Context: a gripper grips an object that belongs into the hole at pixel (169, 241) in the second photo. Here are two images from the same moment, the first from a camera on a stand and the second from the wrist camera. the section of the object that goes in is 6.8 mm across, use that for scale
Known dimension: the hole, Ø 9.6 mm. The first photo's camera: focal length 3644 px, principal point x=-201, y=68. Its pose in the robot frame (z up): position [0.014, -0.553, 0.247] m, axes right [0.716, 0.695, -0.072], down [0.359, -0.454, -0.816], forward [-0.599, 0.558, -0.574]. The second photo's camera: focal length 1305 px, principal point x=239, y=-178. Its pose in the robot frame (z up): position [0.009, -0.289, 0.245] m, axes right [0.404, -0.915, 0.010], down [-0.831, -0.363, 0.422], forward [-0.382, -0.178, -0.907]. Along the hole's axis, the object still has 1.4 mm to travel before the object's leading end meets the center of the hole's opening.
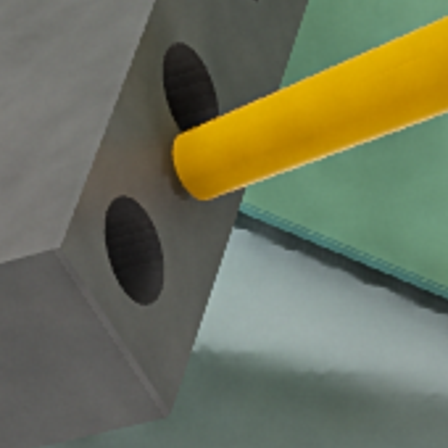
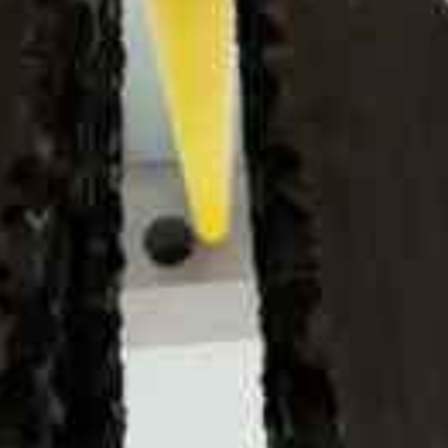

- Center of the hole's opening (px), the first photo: x=190, y=94
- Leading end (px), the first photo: x=194, y=167
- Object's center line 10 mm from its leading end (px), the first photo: x=288, y=129
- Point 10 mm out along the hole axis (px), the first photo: x=289, y=66
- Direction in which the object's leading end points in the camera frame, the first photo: [-0.74, 0.34, 0.58]
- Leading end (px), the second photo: x=212, y=224
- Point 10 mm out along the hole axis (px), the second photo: x=166, y=221
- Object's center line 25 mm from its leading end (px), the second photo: x=208, y=186
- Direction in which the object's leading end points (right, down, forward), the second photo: [0.01, 0.52, 0.85]
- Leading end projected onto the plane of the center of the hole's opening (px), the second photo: x=212, y=226
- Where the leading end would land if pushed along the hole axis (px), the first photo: x=180, y=170
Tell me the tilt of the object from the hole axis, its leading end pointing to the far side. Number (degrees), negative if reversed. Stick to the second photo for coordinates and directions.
6
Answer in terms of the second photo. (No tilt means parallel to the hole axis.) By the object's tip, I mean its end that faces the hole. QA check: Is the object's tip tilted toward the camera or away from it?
The tip is tilted 6° away from the camera.
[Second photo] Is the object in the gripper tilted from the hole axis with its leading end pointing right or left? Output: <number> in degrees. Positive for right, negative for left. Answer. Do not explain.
1
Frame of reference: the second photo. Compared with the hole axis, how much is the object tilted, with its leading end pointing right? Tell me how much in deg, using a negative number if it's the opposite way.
1
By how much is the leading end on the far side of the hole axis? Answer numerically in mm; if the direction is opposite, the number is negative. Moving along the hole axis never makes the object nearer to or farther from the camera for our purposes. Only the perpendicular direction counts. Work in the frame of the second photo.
1.8
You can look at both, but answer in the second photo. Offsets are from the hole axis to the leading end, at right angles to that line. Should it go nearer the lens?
Yes
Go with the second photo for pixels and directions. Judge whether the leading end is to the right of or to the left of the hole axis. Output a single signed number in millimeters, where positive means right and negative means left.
8.4
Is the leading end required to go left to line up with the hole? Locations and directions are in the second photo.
Yes
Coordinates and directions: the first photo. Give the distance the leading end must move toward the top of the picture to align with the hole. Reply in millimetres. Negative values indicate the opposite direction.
6.2
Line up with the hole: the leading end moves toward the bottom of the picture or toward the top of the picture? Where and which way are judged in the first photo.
Up
